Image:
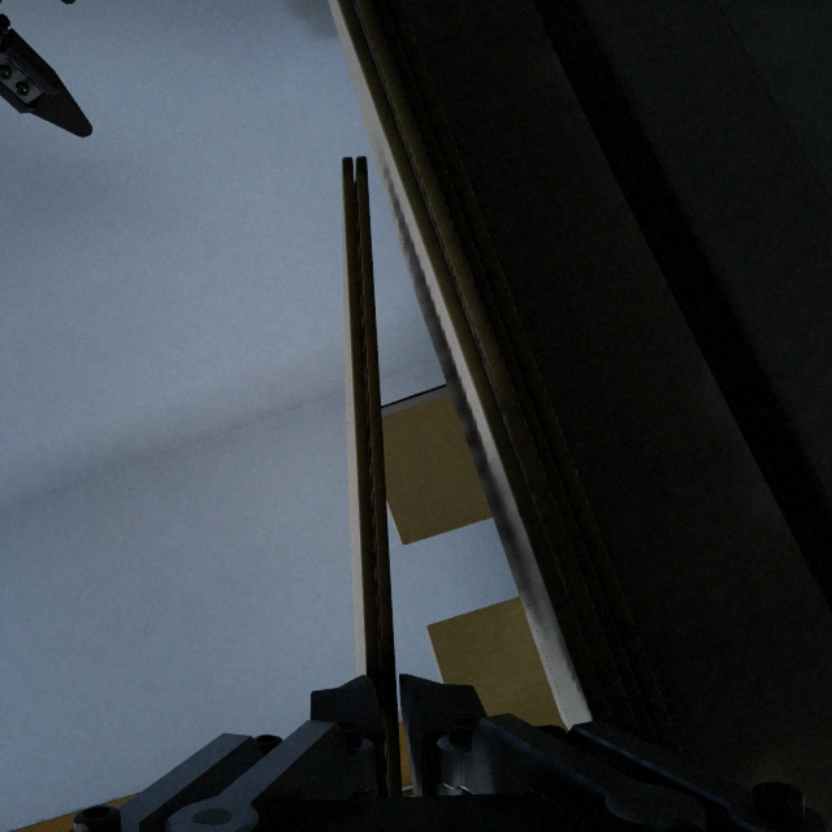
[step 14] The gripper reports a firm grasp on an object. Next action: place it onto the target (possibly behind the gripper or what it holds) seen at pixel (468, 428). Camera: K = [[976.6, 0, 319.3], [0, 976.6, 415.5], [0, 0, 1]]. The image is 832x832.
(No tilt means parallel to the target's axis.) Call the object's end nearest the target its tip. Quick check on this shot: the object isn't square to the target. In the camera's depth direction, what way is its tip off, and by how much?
Away from the camera, 8°
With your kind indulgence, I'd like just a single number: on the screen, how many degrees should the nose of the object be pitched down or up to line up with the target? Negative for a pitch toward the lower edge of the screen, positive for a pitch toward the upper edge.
+16°
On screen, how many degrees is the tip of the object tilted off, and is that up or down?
16°, down
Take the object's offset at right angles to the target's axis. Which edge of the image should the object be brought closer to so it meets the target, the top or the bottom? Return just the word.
top
